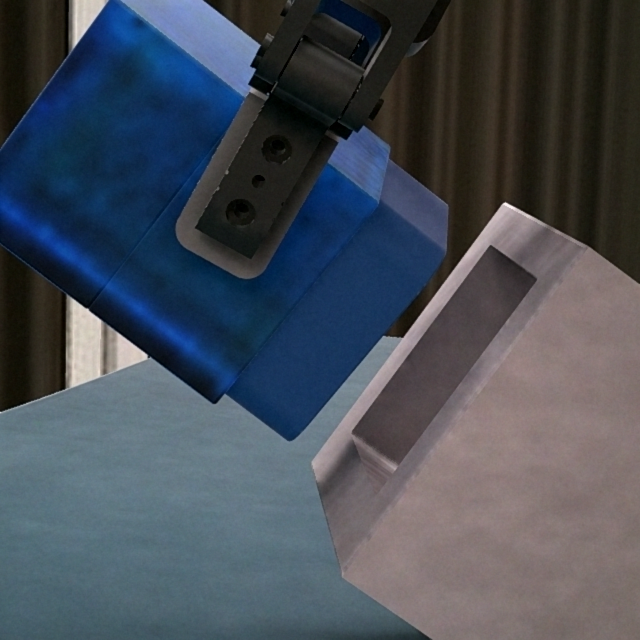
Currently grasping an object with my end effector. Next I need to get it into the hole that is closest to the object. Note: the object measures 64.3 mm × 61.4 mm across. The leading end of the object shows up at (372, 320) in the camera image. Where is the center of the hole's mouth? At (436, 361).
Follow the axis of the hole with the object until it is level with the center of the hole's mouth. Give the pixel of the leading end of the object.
(434, 364)
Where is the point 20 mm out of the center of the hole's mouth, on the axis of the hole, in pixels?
(371, 314)
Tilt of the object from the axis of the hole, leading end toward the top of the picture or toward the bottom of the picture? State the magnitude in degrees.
Down, 2°
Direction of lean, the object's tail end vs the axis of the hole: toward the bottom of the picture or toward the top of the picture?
Up
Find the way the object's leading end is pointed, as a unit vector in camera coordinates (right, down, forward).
[0.79, 0.60, 0.13]
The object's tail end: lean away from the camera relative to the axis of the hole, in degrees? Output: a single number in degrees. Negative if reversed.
1
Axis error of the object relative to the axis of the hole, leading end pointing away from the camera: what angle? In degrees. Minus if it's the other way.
-1
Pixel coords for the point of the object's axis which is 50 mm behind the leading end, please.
(209, 195)
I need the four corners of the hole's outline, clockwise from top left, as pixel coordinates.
(490, 244), (538, 278), (375, 496), (350, 432)
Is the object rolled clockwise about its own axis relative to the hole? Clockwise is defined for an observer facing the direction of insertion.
Yes
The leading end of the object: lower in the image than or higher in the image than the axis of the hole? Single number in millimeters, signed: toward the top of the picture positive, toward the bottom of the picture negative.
-1.0
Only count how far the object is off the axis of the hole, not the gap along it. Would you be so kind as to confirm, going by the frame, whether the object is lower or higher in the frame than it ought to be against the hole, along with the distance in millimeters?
Lower, 1.0 mm
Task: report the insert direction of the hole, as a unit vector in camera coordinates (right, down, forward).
[0.80, 0.57, 0.15]
